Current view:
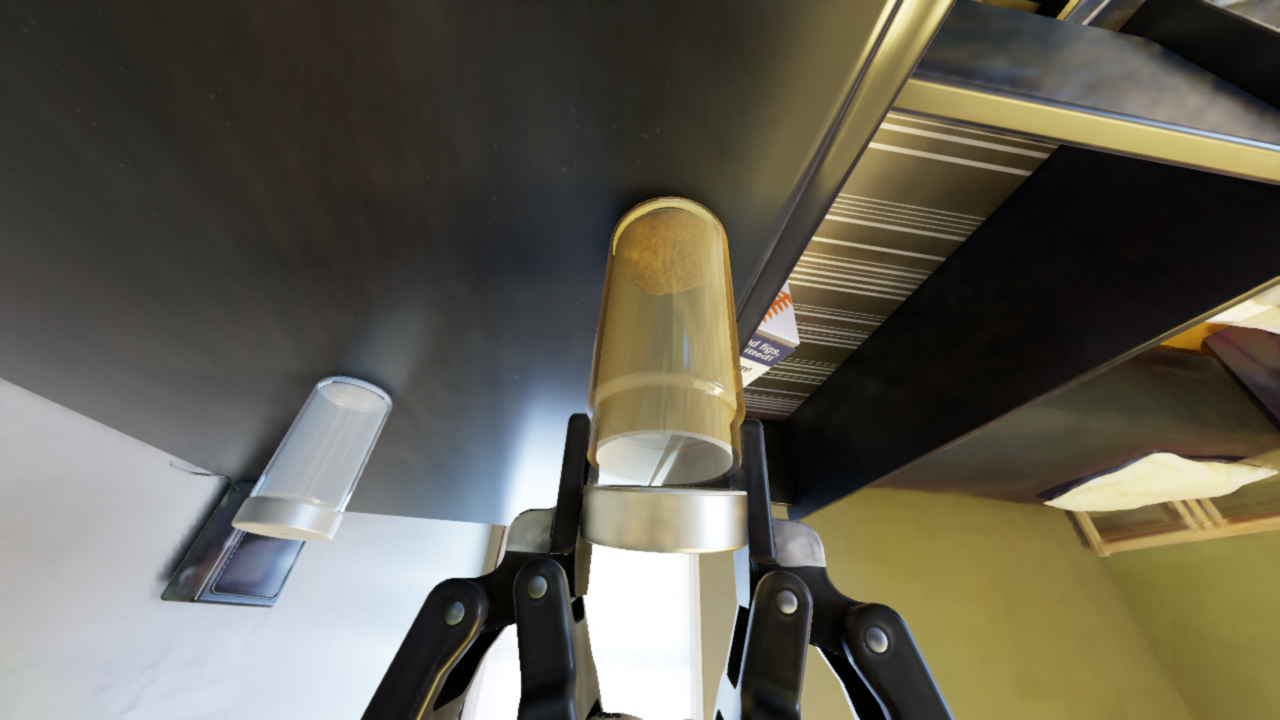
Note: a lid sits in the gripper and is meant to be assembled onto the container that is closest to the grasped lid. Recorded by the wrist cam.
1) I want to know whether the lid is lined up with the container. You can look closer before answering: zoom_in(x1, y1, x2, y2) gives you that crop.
zoom_in(500, 340, 800, 640)
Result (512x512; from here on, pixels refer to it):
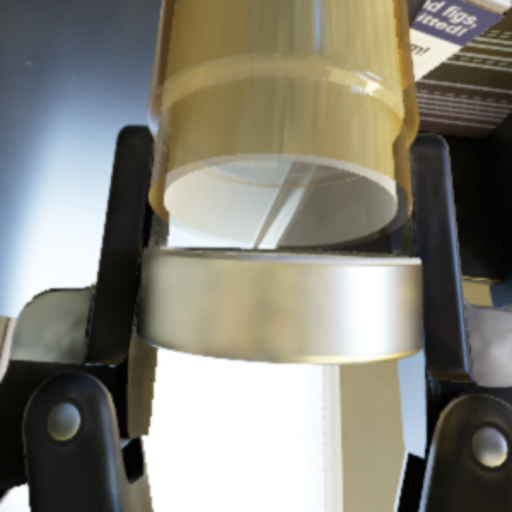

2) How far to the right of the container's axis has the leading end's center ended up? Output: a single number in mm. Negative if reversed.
+0.3

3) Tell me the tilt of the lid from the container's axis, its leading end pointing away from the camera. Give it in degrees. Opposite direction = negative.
-18.7

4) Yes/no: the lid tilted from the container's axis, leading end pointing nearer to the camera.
Yes

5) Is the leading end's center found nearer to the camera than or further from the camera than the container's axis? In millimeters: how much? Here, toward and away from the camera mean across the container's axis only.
Further, 11.4 mm

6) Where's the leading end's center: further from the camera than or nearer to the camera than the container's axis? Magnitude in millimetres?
Further, 11.4 mm

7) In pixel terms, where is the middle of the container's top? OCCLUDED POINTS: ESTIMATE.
[280, 140]

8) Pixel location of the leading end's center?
[280, 251]

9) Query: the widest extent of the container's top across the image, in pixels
266 px

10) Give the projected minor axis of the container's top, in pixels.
119 px

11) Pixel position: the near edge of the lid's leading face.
[280, 255]

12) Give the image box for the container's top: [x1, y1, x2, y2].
[149, 71, 415, 191]

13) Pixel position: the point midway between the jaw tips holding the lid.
[281, 135]

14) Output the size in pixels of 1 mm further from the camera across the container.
2.8

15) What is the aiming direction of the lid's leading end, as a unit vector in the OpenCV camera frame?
[0.03, -0.96, 0.28]

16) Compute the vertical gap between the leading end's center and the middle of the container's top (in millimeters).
14.1 mm

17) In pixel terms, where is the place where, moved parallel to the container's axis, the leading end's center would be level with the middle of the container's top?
[281, 170]

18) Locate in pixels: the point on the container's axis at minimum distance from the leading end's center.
[278, 227]
